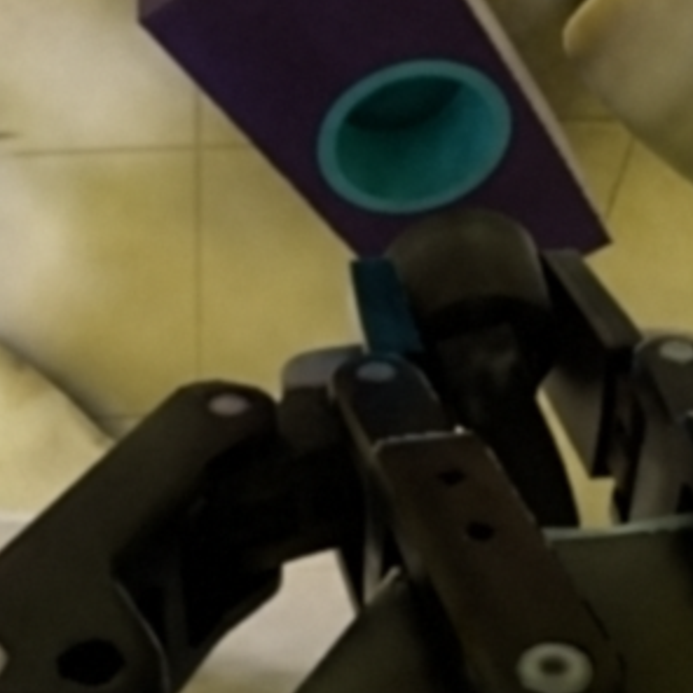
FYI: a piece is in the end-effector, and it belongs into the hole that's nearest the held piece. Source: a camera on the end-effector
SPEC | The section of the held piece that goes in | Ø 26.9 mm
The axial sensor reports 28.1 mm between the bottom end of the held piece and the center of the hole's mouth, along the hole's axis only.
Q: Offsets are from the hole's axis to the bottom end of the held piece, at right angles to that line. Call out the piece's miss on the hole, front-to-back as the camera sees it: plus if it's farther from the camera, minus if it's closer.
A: +5 mm
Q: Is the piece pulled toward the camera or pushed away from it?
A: pushed
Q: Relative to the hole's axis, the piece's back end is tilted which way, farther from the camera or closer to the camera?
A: closer
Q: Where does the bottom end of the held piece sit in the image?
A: (456, 270)
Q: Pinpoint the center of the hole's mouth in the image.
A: (415, 140)
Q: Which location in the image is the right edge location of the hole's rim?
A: (493, 116)
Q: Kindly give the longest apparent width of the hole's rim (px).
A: 163 px
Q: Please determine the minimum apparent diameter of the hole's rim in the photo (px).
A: 120 px
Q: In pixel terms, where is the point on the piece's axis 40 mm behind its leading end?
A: (506, 456)
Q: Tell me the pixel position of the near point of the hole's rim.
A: (395, 79)
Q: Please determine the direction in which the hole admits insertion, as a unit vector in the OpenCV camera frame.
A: [-0.09, -0.72, 0.68]
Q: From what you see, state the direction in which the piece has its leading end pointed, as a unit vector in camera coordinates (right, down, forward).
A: [-0.03, -0.65, 0.76]
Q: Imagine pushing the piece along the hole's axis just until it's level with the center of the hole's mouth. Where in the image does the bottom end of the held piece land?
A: (422, 159)
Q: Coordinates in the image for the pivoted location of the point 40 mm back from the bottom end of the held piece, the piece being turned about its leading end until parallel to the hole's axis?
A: (514, 472)
